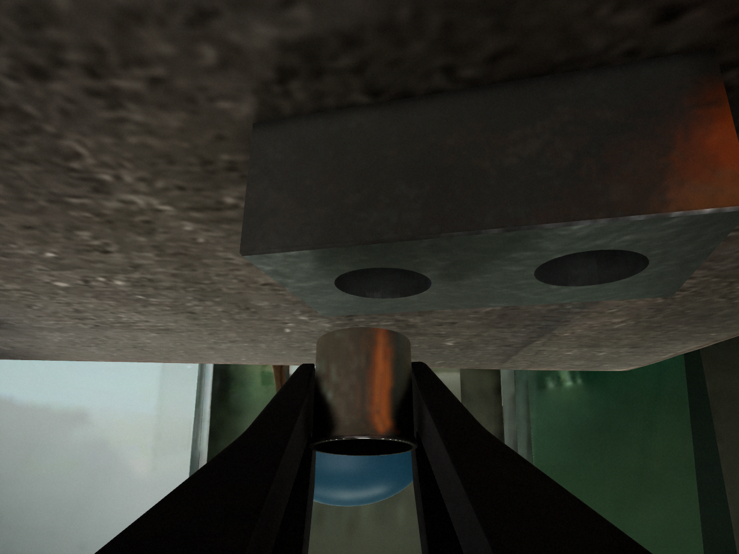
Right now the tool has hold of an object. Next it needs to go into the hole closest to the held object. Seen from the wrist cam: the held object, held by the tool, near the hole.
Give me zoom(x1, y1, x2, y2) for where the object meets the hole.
zoom(220, 230, 510, 520)
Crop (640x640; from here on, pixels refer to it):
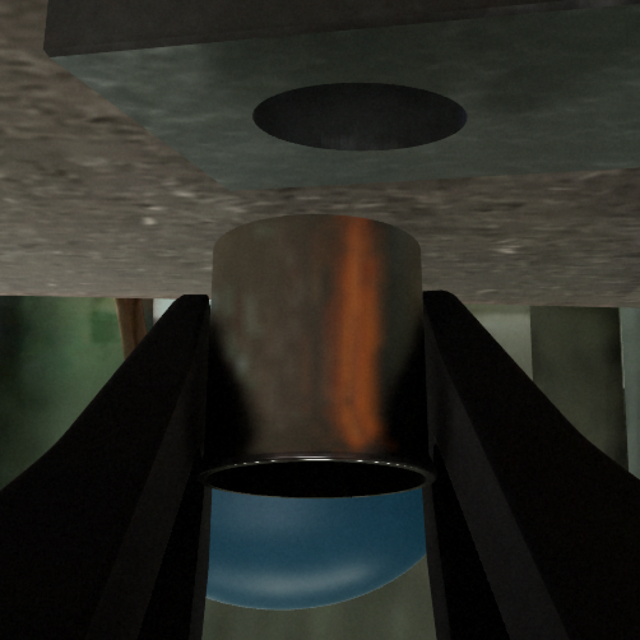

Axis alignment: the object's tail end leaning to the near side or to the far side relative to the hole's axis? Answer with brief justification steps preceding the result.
If it were straight, the object would be seen about 78° from end-on
It's seen about 70° from end-on
Its tail end leans 78 - 70 = 8° to the near side, so its leading end points to the far side
Final answer: Near side

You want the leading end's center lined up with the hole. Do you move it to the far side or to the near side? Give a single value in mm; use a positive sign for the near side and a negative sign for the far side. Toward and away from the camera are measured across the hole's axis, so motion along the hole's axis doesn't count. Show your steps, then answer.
Leading end at (317, 251), hole at (359, 119)
Gap along the axis ≈ 13.8 mm
Pushed straight in, it lands at (319, 109)
Its miss has a component of 9.4 px to the near side
Scale that way ≈ 3.29 px/mm
Offset = 9.4 / 3.29 = 2.9 mm
Final answer: -2.9

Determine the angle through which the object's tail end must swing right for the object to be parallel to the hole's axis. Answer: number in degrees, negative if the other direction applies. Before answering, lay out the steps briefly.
Leading end at (317, 251)
20 mm back along its center line: (316, 476)
If it were straight, that would be at (312, 478)
The difference has a component of 4.4 px right
At about 11.68 px/mm, that's 4.4 / 11.68 = 0.4 mm
Its tail end leans asin(0.4 / 20) = 1° that way, so its leading end points left
Final answer: -1

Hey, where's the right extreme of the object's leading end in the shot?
(420, 250)

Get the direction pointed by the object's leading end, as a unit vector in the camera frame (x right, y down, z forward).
[0.00, -0.89, 0.45]
